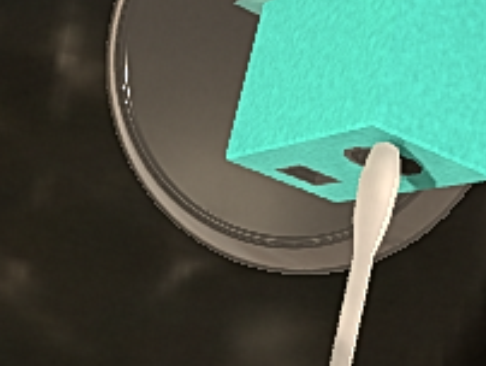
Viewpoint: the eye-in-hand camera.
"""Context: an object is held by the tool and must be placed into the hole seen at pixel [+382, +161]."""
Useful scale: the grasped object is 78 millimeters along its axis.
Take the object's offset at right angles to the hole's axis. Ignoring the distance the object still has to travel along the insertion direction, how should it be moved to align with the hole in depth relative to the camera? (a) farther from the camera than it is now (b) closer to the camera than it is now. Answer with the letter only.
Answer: a
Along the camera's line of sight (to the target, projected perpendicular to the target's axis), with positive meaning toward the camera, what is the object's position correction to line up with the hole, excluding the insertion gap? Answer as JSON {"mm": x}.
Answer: {"mm": -9.5}
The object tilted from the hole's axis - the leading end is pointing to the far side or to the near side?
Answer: far side
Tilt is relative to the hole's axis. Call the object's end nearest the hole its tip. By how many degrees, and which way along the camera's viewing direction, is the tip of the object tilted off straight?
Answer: 15.5° away from the camera
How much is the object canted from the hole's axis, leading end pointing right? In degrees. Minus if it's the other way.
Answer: -1.1
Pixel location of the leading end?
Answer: [387, 142]
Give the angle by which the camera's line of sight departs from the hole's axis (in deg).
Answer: 74.3
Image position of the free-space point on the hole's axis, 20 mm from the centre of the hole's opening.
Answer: [347, 309]
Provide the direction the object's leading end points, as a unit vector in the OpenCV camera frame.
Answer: [0.20, -0.91, 0.37]
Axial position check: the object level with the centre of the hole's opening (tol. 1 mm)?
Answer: yes
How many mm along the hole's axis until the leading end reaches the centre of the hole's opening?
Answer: 0.1 mm
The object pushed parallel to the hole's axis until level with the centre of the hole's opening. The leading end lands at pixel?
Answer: [387, 141]
